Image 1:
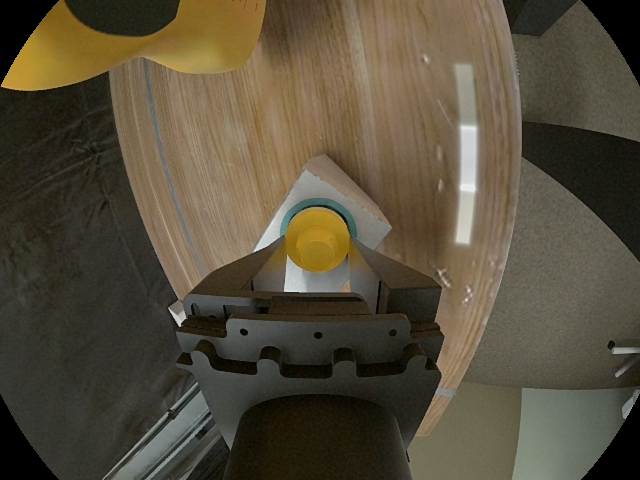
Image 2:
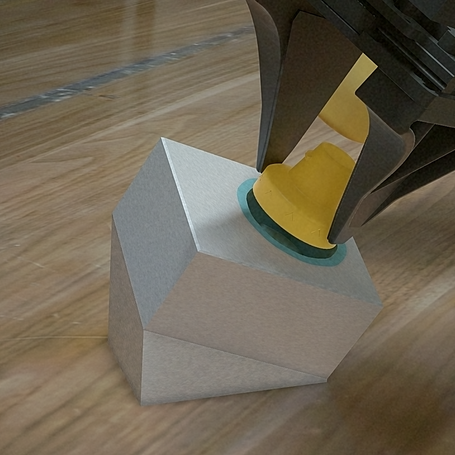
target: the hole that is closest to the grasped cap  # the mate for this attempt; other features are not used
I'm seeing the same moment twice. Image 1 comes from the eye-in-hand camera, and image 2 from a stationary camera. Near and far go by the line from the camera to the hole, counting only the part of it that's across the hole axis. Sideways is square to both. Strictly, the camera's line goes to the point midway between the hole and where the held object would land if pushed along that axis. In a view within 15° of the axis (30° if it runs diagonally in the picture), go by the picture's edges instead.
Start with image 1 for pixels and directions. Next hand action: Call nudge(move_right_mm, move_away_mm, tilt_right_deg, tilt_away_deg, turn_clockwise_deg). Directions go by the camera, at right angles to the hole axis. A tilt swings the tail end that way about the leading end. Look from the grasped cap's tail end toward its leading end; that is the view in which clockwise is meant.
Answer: nudge(0.7, -0.4, 1, 7, 0)
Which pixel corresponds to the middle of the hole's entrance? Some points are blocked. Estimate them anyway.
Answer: x=318, y=235
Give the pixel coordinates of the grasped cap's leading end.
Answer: x=317, y=237
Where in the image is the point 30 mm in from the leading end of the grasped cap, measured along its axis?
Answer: x=316, y=255
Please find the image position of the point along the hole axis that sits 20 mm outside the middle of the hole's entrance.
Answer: x=318, y=249
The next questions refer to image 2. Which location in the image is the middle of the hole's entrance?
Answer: x=292, y=221
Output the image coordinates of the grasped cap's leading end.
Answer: x=294, y=214
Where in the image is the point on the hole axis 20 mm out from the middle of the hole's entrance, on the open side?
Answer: x=318, y=184
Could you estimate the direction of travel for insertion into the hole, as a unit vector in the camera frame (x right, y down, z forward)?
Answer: [-0.50, 0.72, 0.48]
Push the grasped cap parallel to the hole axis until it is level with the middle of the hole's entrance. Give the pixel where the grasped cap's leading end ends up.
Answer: x=290, y=220
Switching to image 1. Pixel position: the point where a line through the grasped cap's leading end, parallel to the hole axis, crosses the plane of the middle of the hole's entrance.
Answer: x=317, y=235
